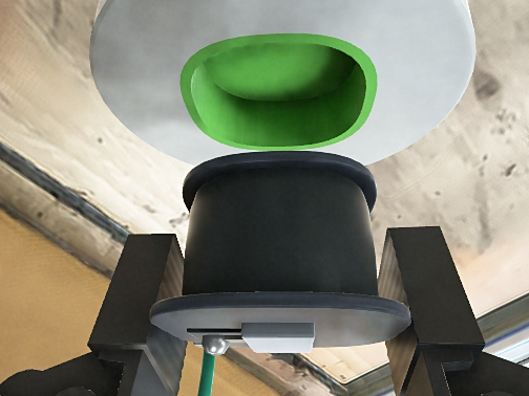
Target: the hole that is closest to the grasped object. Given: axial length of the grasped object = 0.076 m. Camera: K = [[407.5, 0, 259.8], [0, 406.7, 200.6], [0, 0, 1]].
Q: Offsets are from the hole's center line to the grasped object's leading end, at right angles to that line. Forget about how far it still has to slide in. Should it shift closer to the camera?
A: No
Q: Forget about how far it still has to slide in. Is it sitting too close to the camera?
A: Yes
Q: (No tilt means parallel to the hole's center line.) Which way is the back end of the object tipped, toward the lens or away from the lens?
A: Toward the lens
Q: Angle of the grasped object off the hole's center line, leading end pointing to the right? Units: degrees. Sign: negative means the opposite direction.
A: -1
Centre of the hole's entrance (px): (278, 104)
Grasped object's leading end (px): (279, 200)
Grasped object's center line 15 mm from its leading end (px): (279, 288)
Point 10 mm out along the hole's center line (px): (277, 149)
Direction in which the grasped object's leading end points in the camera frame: [0.02, -0.89, 0.45]
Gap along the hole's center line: 21 mm
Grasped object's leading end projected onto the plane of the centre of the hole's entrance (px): (279, 97)
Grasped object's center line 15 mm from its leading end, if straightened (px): (278, 289)
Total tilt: 4°
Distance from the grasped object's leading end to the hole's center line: 2 mm
